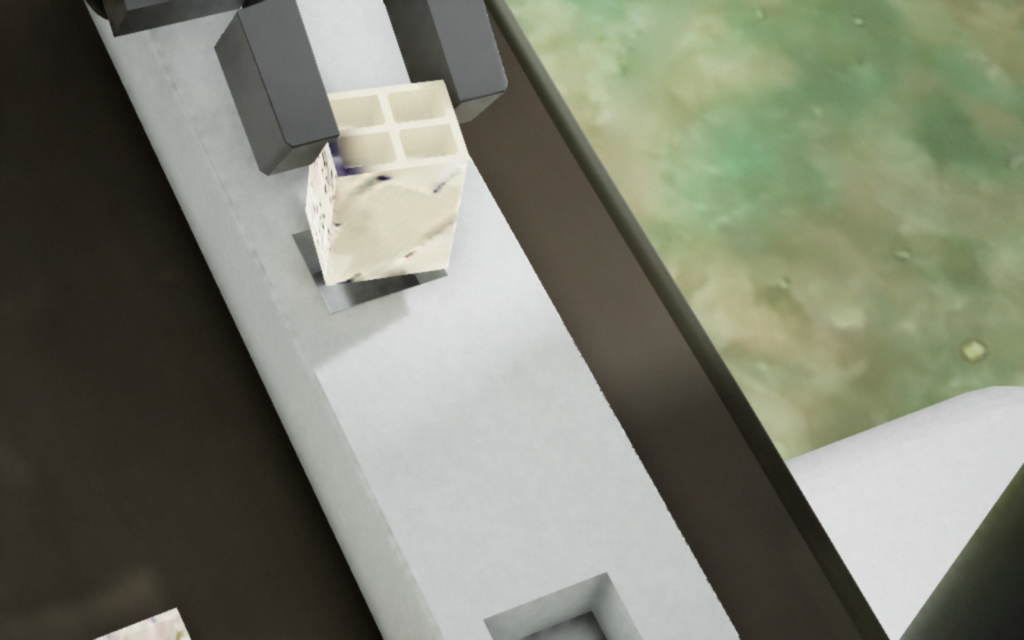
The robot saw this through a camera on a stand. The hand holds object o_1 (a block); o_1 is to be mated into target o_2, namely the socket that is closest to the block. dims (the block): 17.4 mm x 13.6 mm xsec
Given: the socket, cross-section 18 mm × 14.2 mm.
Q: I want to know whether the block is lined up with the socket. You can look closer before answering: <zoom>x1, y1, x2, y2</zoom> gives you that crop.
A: <zoom>170, 70, 520, 420</zoom>
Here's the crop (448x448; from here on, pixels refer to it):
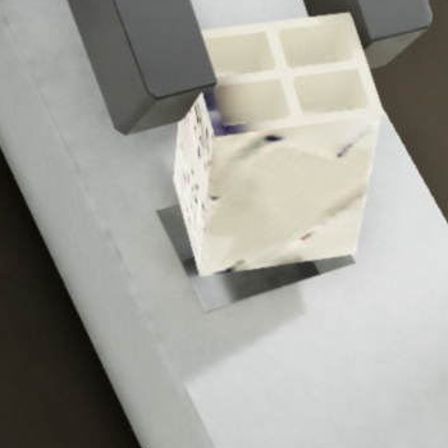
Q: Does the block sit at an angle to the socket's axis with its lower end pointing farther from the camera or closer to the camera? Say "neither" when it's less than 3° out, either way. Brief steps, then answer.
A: If it were straight, the block would be seen about 36° from end-on
It's seen about 37° from end-on
Its upper end leans 37 - 36 = 1° farther from the camera, so its lower end points closer to the camera
Answer: neither
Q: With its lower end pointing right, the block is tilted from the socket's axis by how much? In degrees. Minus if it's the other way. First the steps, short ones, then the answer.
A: Lower end at (264, 214)
20 mm back along its center line: (280, 98)
If it were straight, that would be at (279, 101)
The difference has a component of 0.5 px right
At about 9.83 px/mm, that's 0.5 / 9.83 = 0.1 mm
Its upper end leans asin(0.1 / 20) = 0° that way
Answer: 0
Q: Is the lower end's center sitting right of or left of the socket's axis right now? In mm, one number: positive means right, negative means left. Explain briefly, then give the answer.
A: Lower end at (264, 214), socket at (255, 237)
Gap along the axis ≈ 6.4 mm
Pushed straight in, it lands at (260, 248)
Its miss has a component of 6.0 px right
Scale that way ≈ 9.08 px/mm
Offset = 6.0 / 9.08 = 0.7 mm
Answer: 0.7
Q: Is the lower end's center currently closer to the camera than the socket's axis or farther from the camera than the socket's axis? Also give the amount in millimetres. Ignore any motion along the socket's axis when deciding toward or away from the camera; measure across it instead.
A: Closer, 1.4 mm
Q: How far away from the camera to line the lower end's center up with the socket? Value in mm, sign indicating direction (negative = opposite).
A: 1.4
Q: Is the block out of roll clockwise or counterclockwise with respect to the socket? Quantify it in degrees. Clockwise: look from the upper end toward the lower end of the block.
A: Clockwise, 10°
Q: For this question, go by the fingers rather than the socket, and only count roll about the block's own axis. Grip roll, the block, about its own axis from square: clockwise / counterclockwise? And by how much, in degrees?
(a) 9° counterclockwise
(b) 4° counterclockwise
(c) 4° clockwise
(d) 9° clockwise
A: d
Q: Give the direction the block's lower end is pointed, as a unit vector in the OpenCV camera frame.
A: [-0.14, 0.56, 0.82]
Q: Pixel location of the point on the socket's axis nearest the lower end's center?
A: (259, 203)
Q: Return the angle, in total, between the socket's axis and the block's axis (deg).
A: 1°
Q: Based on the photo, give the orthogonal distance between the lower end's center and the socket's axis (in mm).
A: 1.6 mm
